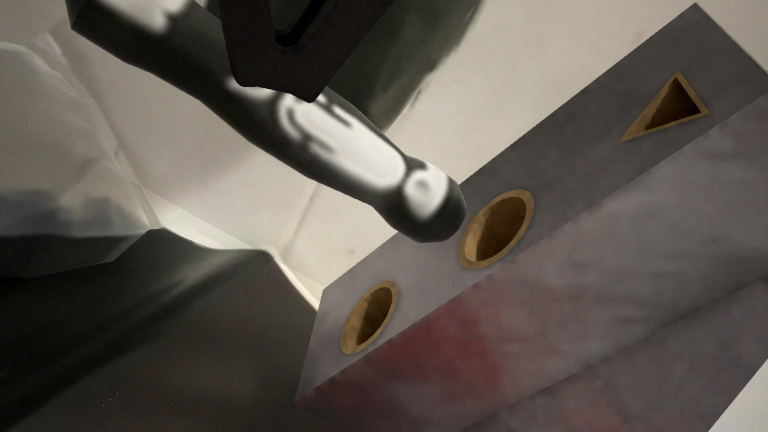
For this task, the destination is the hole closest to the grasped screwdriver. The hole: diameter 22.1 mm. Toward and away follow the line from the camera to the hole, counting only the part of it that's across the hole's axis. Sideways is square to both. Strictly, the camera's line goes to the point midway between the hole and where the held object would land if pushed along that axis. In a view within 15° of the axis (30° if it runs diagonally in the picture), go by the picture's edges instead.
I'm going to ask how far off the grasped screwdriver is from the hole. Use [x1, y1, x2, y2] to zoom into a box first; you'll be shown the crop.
[180, 0, 610, 430]
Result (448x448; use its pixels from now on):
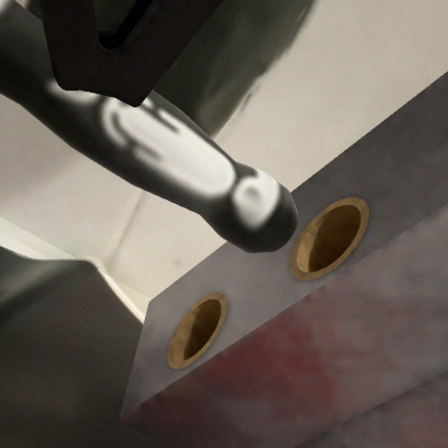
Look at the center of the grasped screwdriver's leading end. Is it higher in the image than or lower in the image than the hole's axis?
Lower
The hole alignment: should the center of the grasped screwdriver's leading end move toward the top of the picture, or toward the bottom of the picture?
Up
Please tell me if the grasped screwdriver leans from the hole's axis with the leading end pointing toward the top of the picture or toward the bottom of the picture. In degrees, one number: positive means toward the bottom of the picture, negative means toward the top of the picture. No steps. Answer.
-5
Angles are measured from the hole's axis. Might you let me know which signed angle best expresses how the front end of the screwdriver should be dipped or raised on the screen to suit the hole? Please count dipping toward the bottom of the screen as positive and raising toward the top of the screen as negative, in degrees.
+5°
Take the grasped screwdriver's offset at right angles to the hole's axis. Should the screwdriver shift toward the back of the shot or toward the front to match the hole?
Toward the front
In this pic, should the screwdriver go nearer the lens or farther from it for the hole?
Nearer
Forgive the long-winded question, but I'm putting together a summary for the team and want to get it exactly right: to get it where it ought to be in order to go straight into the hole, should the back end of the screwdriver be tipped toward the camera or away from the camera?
Away
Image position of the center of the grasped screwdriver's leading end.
(279, 229)
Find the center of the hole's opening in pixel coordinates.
(327, 238)
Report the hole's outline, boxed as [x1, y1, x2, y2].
[296, 204, 361, 272]
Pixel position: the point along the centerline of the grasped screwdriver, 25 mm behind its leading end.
(208, 181)
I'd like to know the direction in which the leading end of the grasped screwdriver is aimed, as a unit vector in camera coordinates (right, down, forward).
[0.75, 0.47, 0.47]
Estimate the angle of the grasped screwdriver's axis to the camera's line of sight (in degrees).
57
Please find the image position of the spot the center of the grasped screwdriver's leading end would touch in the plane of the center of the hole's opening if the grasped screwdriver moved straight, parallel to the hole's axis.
(306, 252)
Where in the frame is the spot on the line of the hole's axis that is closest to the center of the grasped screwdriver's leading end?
(299, 213)
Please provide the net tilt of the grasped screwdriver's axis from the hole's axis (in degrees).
10
